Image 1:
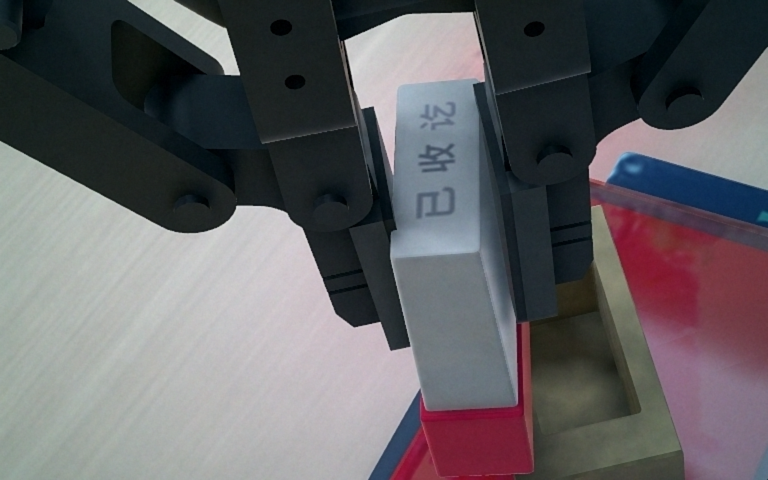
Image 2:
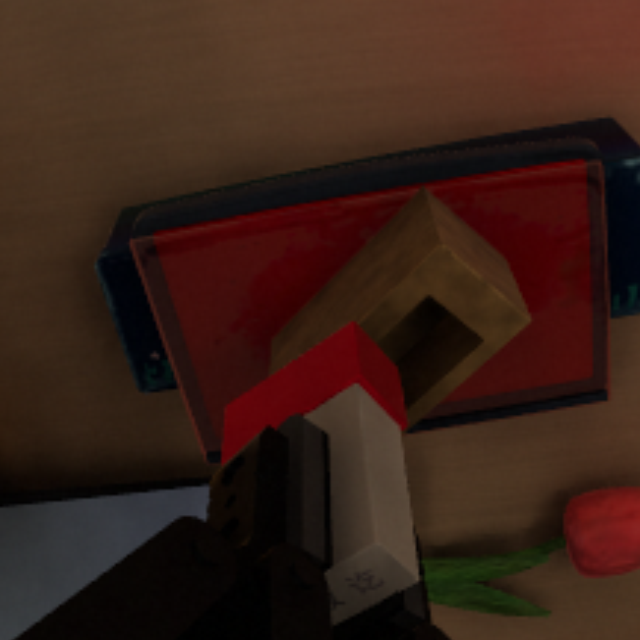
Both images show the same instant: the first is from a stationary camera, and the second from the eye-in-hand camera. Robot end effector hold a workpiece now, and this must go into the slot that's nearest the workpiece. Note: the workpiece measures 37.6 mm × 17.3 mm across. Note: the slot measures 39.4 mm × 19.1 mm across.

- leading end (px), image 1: (484, 385)
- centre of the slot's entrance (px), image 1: (567, 338)
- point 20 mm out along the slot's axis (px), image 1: (558, 280)
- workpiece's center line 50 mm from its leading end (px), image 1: (449, 221)
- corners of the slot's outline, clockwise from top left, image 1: (500, 271), (591, 249), (642, 412), (542, 435)
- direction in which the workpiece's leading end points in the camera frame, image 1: [0.17, 0.60, 0.78]
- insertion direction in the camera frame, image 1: [0.19, 0.60, 0.78]
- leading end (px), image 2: (310, 387)
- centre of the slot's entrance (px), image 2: (399, 371)
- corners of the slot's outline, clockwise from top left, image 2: (315, 401), (428, 294), (485, 340), (372, 440)
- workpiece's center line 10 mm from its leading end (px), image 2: (311, 414)
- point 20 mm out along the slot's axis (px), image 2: (407, 421)
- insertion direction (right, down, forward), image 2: [-0.01, -0.55, 0.84]
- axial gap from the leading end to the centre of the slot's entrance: 10.0 mm
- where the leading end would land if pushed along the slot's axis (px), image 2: (310, 363)
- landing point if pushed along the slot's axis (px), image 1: (491, 411)
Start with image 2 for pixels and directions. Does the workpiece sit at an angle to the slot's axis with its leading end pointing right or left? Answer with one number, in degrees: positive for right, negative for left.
-1
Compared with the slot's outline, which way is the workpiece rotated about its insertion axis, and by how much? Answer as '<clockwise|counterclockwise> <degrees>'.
clockwise 11
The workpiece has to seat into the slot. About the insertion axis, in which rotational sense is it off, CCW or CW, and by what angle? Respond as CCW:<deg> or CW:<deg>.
CW:11
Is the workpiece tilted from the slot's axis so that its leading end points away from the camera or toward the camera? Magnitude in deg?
toward, 1°
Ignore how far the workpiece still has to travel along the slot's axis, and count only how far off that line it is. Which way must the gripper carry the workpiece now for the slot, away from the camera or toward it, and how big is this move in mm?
Away from the camera, 4.7 mm.
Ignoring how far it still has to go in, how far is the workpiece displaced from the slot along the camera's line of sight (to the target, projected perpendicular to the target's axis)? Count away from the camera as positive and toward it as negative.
-4.7 mm
